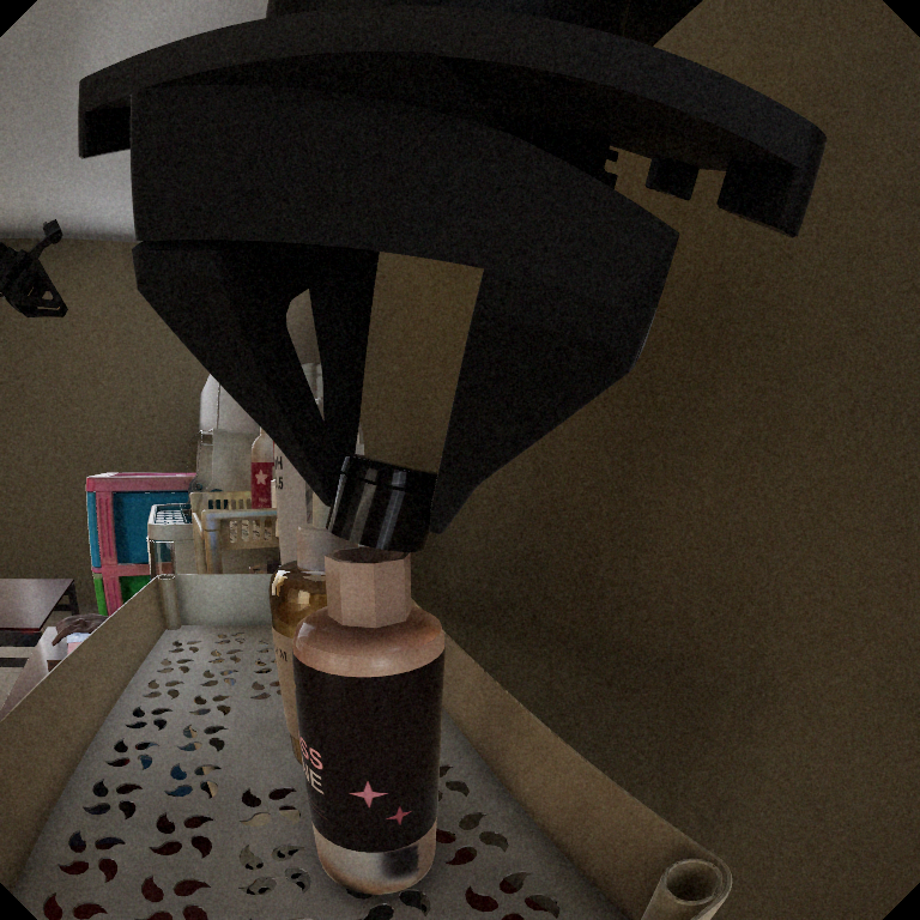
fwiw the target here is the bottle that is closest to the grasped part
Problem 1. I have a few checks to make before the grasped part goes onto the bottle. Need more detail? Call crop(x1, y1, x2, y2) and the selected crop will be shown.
crop(260, 440, 440, 620)
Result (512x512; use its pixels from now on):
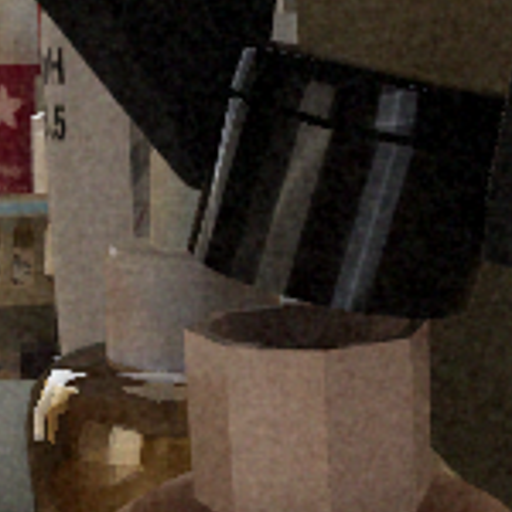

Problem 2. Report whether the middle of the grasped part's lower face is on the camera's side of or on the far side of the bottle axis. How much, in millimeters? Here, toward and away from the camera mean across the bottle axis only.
Far side, 3.4 mm

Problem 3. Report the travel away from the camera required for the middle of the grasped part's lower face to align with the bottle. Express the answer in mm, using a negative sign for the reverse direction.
-3.4
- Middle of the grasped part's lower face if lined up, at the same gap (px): [305, 280]
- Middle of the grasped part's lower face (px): [330, 273]

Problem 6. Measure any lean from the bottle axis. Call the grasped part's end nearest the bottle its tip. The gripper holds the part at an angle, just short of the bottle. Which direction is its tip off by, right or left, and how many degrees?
Left, 12 degrees

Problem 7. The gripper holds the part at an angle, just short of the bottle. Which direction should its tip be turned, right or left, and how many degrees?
Right, 12 degrees
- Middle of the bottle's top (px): [306, 323]
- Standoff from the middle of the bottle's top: 3.9 mm
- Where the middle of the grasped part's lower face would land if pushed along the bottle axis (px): [331, 315]
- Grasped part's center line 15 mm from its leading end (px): [364, 113]
